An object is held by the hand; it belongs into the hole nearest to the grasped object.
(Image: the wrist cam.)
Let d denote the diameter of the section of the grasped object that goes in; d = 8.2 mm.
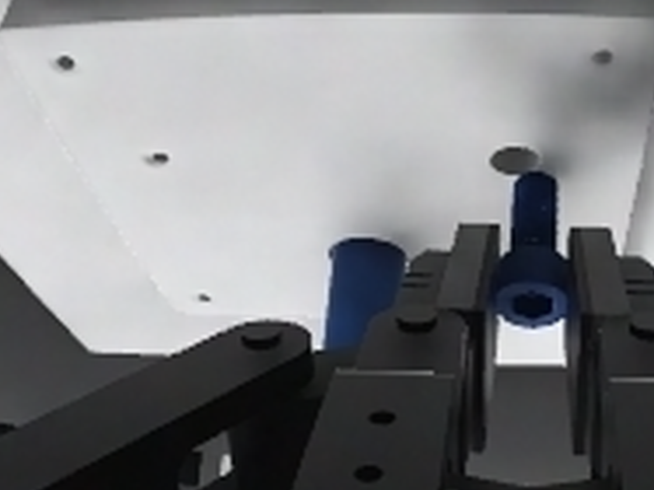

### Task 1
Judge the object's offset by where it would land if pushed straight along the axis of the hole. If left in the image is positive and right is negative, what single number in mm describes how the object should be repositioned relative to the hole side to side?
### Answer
+4 mm

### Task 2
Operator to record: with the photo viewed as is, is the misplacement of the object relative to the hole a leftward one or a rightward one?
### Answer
Rightward

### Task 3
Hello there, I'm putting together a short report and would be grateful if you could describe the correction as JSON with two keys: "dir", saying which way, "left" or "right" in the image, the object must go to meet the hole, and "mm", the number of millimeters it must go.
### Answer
{"dir": "left", "mm": 4}

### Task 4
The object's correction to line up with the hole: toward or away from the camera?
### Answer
Toward

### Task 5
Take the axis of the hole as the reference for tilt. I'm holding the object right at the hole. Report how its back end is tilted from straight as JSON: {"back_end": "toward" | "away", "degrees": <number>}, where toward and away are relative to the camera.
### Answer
{"back_end": "toward", "degrees": 12.9}
